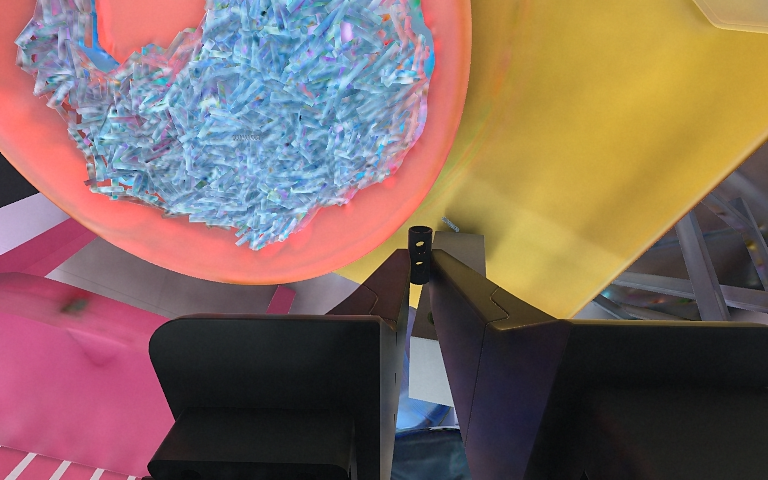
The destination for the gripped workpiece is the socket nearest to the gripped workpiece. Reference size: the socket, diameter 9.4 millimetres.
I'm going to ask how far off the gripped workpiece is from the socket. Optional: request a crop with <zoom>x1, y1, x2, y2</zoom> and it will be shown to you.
<zoom>320, 180, 520, 380</zoom>
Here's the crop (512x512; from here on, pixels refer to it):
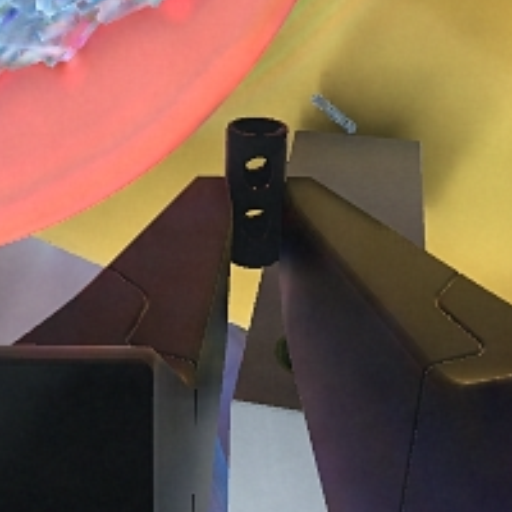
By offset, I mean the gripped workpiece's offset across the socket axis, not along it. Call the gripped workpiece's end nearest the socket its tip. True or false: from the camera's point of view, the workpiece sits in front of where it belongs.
True
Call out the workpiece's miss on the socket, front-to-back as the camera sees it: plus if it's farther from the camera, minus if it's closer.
-4.6 mm
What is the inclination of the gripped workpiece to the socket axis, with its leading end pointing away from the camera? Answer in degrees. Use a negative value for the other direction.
-9
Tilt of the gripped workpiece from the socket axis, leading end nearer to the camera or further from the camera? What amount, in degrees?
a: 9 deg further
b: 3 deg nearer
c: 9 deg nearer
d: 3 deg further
c
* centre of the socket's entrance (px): [310, 353]
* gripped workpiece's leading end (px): [251, 256]
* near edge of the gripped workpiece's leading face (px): [249, 271]
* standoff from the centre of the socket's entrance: 2.03 cm
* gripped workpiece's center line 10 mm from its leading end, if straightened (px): [254, 193]
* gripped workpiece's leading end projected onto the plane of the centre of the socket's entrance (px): [247, 369]
